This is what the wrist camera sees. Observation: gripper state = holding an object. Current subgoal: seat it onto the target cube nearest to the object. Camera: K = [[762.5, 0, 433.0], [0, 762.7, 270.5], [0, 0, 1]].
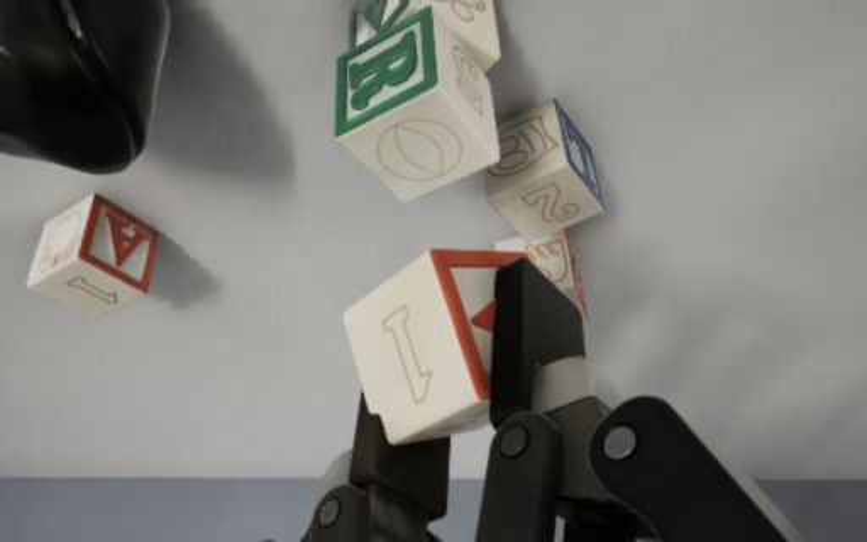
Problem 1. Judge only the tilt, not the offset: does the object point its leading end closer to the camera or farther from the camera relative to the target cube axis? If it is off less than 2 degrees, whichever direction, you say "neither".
closer

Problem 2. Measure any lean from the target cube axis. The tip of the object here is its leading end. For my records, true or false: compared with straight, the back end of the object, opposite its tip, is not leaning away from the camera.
False

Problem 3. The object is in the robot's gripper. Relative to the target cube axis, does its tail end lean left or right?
right

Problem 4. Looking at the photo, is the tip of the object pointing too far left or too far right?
It's pointing too far left.

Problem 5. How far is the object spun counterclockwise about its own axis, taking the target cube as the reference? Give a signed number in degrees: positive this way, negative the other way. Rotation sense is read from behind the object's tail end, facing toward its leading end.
20

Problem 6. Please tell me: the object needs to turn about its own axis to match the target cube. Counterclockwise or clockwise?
clockwise

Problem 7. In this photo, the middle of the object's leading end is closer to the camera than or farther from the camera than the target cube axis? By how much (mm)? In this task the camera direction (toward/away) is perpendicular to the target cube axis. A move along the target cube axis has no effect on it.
1.2 mm closer

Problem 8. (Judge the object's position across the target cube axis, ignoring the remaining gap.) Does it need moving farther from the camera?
Yes.

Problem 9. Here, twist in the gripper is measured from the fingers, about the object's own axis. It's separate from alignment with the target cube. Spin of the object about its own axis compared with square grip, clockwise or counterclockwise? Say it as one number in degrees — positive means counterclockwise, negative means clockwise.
11

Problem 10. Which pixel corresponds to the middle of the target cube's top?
(419, 151)

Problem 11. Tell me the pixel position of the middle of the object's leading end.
(434, 281)

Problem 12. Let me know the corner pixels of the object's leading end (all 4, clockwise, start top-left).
(338, 313), (428, 246), (529, 249), (438, 308)

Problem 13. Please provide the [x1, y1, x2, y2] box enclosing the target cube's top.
[331, 83, 502, 207]

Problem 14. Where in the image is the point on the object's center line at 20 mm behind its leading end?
(463, 369)

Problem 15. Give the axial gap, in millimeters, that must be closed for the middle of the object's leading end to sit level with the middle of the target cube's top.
39.5 mm

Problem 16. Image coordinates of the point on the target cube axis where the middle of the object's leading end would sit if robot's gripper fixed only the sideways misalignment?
(426, 284)

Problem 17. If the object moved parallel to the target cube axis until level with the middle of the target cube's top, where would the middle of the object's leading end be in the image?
(425, 147)

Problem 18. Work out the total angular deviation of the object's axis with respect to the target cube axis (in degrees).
21
